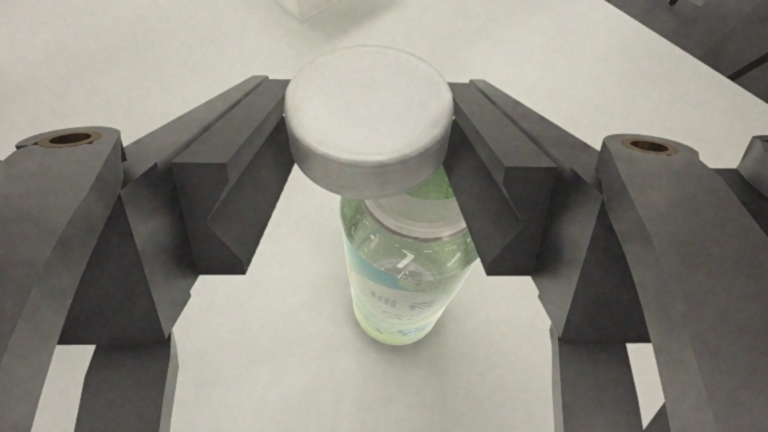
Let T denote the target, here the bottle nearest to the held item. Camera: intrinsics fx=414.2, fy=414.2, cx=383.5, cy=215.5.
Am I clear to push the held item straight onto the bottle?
Not yet. Tilt the held item's upper end 6 degrees to the near side, pivoting on its bottom. Move the held item 17 mm right and 3 mm to the far side. Then slide it straight on.
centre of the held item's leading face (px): (369, 134)
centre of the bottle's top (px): (430, 149)
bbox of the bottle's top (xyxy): [367, 100, 492, 206]
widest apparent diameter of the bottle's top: 127 px
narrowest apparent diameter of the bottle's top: 105 px
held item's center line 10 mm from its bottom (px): (369, 105)
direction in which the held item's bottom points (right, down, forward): [-0.03, 0.52, 0.85]
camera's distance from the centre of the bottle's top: 11.6 cm
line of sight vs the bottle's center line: 35 degrees
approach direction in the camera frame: [-0.03, 0.43, 0.90]
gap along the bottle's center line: 8 mm
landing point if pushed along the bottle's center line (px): (369, 151)
